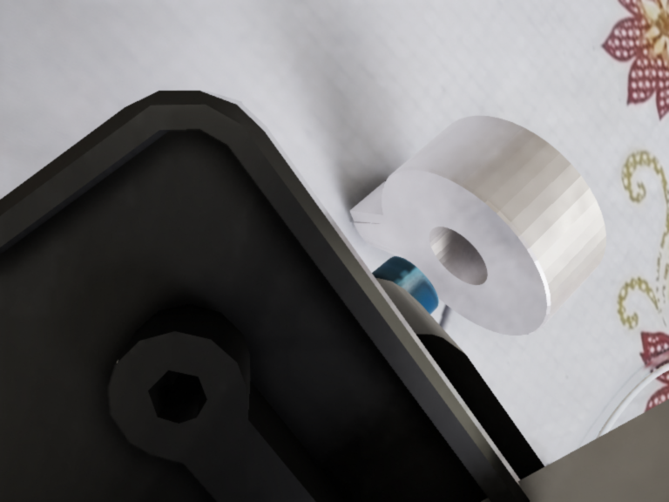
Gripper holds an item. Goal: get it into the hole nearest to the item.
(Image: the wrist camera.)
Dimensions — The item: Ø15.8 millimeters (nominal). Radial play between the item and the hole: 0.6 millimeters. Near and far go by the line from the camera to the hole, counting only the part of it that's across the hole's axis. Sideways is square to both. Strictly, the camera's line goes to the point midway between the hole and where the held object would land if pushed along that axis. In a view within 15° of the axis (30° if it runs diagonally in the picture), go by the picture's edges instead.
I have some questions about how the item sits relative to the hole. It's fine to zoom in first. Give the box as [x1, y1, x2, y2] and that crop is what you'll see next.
[350, 140, 530, 320]
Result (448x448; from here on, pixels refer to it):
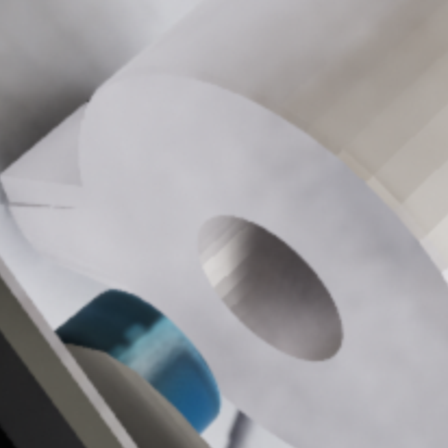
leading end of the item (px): (159, 354)
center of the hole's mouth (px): (268, 289)
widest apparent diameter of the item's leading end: 172 px
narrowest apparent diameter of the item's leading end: 65 px
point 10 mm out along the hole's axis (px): (197, 356)
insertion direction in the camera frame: [0.71, -0.61, 0.36]
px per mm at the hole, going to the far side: 5.2
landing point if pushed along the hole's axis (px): (271, 249)
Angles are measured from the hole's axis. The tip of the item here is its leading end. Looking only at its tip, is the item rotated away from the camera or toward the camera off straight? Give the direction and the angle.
Toward the camera, 2°
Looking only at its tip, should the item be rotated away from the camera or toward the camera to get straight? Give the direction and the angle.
Away from the camera, 2°
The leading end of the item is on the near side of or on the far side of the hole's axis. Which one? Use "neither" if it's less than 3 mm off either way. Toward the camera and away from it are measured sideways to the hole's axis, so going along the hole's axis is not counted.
near side
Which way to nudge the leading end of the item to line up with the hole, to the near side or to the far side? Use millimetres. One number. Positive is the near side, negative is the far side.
-6
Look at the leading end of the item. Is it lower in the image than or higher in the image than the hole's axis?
higher
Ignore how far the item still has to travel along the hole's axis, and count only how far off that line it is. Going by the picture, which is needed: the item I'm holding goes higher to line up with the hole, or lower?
lower
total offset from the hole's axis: 6 mm
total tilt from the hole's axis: 2°
